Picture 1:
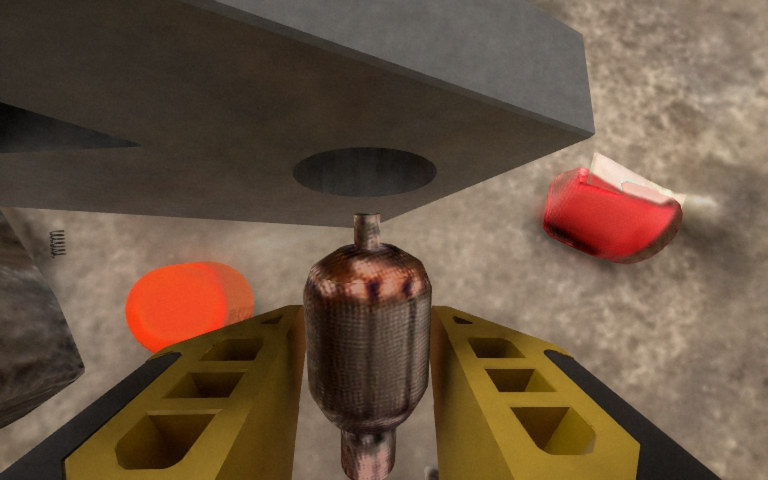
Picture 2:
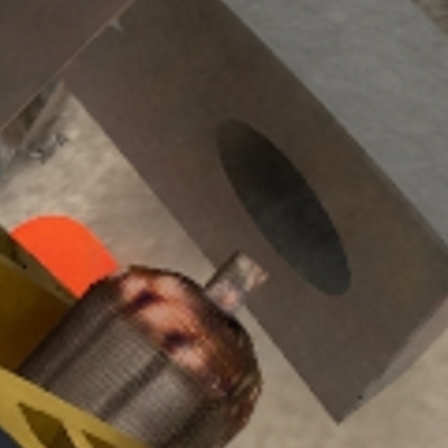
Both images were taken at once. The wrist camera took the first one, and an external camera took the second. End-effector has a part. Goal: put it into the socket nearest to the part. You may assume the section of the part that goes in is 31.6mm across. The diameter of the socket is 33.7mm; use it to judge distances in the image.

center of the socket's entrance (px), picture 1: (365, 177)
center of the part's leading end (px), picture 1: (366, 213)
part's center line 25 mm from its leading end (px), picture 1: (367, 303)
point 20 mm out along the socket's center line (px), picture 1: (367, 260)
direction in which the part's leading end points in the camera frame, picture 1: [0.01, -0.98, -0.21]
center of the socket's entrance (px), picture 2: (280, 208)
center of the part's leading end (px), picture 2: (253, 261)
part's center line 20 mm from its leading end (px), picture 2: (170, 351)
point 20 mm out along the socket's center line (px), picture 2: (178, 280)
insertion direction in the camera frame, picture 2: [0.82, -0.57, 0.08]
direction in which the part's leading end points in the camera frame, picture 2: [0.66, -0.73, -0.19]
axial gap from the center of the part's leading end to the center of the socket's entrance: 7.2 mm
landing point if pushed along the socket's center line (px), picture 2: (288, 236)
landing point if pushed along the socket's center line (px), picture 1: (366, 186)

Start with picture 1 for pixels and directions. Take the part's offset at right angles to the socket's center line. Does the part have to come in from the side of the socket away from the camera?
Yes

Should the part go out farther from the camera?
No

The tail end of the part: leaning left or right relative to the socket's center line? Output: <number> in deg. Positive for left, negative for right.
1

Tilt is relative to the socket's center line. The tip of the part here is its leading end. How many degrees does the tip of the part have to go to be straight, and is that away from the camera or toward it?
20°, away from the camera

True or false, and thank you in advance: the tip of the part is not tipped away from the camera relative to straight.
True
